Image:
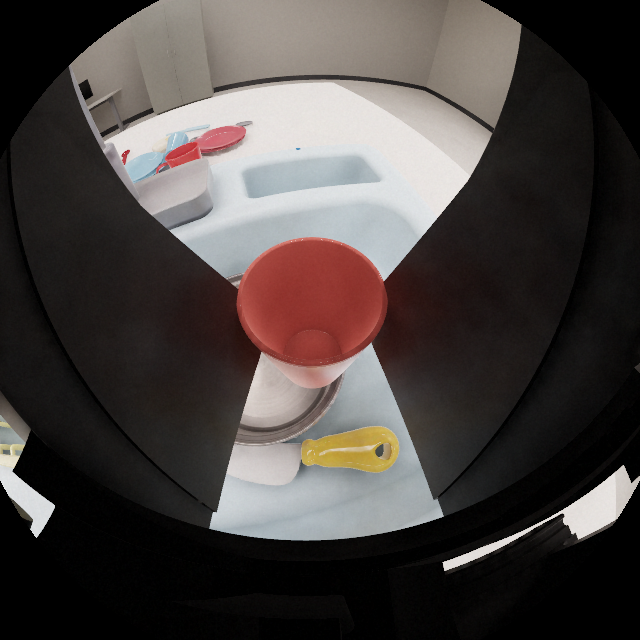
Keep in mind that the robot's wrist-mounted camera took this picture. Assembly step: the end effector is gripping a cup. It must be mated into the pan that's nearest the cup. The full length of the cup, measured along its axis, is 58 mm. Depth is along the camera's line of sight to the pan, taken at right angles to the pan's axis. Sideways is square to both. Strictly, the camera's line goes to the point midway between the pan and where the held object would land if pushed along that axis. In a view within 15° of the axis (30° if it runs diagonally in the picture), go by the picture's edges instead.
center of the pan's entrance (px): (252, 350)
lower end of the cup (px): (312, 357)
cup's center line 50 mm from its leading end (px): (312, 305)
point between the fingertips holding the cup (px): (311, 317)
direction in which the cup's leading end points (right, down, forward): [-0.02, 0.45, 0.89]
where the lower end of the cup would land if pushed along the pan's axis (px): (312, 361)
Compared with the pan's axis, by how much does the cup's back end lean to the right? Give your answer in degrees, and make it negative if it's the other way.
-0.1
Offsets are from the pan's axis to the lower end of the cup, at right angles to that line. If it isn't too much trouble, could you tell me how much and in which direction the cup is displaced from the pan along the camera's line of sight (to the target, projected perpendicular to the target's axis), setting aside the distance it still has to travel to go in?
16.4 mm toward the camera
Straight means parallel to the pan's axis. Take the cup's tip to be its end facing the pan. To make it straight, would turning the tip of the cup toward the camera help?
No
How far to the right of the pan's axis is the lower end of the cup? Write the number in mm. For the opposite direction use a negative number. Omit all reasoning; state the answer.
27.5
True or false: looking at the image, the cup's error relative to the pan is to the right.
True
